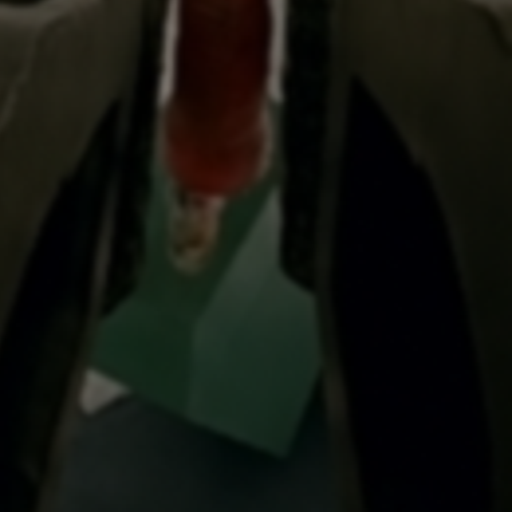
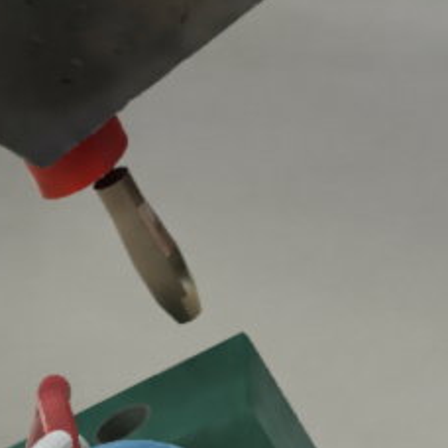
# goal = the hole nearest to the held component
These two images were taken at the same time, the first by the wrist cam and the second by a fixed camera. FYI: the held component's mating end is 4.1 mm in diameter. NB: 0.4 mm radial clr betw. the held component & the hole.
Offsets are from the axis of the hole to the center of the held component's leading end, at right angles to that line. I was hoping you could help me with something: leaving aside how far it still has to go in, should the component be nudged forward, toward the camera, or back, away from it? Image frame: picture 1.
back
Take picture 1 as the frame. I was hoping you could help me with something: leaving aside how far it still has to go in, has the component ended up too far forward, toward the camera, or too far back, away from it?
forward
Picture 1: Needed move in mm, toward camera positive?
-9.9 mm
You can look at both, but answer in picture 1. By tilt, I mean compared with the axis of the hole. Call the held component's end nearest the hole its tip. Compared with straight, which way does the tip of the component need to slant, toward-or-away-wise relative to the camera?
Toward the camera
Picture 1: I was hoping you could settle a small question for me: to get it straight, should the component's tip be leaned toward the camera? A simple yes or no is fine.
Yes
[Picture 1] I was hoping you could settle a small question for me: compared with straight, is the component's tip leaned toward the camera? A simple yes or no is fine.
No
